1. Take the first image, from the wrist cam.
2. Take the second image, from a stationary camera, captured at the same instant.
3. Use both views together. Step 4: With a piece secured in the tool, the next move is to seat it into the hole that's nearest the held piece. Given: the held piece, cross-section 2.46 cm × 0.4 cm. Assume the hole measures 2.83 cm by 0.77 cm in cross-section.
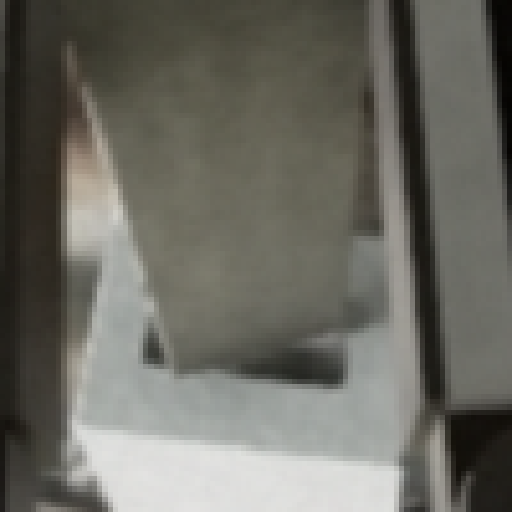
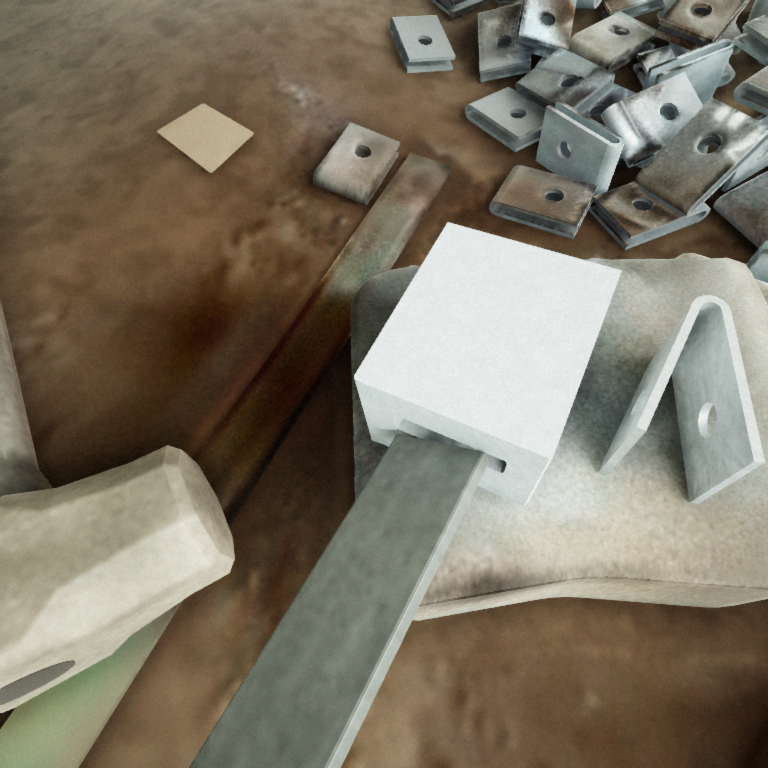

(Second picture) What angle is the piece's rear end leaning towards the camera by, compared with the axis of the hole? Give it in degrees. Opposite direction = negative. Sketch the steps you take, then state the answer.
If it were straight, the piece would be seen about 69° from end-on
It's seen about 63° from end-on
Its rear end leans 69 - 63 = 6° nearer to the camera, so its leading end points further from the camera
Answer: 6

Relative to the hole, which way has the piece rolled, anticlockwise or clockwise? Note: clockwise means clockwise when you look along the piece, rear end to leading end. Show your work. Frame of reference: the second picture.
Across its leading end, its midline runs from [399, 437] to [488, 456]
Matched to the hole, that would run from [395, 424] to [489, 468]
So it's rolled about 24° anticlockwise
Answer: Anticlockwise

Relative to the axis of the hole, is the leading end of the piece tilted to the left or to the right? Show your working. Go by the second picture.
Leading end at [441, 446]
50 mm back along its center line: [324, 655]
If it were straight, that would be at [336, 662]
The difference has a component of 13.8 px to the left
At about 5.32 px/mm, that's 13.8 / 5.32 = 2.6 mm
Its rear end leans asin(2.6 / 50) = 3° that way, so its leading end points to the right
Answer: Right

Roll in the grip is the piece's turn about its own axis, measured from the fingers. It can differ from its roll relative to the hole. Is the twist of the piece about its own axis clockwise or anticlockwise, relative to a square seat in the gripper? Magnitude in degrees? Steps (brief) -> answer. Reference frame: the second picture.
Across its leading end, its midline runs from [399, 437] to [488, 456]
Square in the fingers, that would run from [396, 429] to [490, 464]
So it's rolled about 14° anticlockwise
Answer: Anticlockwise, 14°

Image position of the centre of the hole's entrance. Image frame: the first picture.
[246, 351]

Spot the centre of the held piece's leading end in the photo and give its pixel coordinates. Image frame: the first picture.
[256, 342]

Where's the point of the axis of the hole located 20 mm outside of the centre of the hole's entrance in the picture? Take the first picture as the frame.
[238, 296]

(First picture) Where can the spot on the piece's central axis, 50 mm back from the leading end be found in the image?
[244, 232]

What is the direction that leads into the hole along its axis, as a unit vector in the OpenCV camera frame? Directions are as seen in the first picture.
[-0.01, 0.53, 0.85]

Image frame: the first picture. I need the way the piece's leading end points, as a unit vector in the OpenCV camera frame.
[-0.03, 0.43, 0.90]

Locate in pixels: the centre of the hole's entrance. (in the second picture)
[447, 443]

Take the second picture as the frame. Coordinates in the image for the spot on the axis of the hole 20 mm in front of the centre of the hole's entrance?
[410, 521]

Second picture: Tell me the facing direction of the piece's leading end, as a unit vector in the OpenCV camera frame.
[0.49, -0.72, 0.49]

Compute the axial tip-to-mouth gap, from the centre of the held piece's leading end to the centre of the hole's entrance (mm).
0.7 mm

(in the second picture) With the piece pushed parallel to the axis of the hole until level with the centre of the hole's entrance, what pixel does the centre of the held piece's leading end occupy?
[442, 443]

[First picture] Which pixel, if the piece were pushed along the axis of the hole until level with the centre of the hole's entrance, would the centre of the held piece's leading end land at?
[256, 344]
